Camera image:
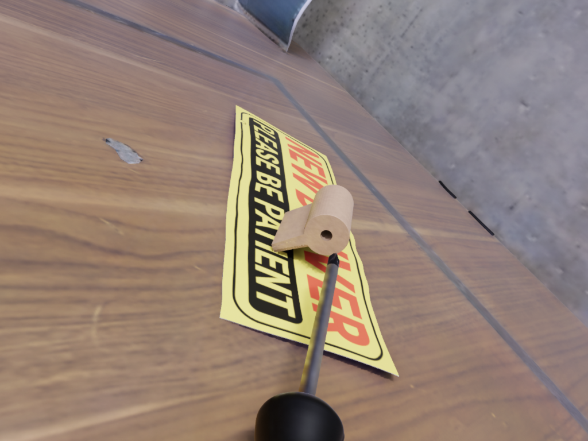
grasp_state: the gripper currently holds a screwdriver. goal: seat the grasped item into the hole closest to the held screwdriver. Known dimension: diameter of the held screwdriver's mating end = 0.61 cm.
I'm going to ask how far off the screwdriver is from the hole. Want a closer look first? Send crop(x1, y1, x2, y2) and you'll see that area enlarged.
crop(280, 200, 380, 300)
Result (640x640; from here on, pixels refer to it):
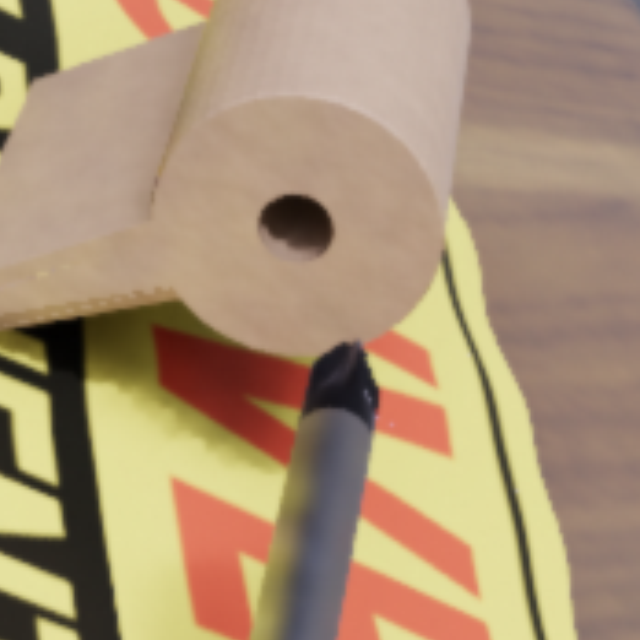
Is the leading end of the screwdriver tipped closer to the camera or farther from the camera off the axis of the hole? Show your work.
If it were straight, the screwdriver would be seen about 29° from end-on
It's seen about 32° from end-on
Its back end leans 32 - 29 = 3° farther from the camera, so its leading end points closer to the camera
Answer: closer
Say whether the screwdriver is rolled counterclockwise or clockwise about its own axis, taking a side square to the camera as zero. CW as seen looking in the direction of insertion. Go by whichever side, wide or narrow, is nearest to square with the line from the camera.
counterclockwise
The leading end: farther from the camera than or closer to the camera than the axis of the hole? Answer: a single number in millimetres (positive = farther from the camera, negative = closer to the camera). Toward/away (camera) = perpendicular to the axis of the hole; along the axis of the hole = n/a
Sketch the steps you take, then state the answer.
Leading end at (352, 347), hole at (295, 228)
Gap along the axis ≈ 21.0 mm
Pushed straight in, it lands at (372, 231)
Its miss has a component of 12.9 px closer to the camera
Scale that way ≈ 10.16 px/mm
Offset = 12.9 / 10.16 = 1.3 mm
Answer: -1.3
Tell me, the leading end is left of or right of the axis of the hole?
right
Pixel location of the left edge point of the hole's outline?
(257, 221)
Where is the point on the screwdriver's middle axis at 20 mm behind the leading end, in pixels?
(324, 483)
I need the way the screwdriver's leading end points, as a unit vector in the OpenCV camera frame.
[0.18, -0.45, 0.87]
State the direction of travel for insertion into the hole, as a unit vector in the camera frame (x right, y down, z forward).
[0.16, -0.42, 0.89]
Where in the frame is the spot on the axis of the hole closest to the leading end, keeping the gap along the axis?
(269, 344)
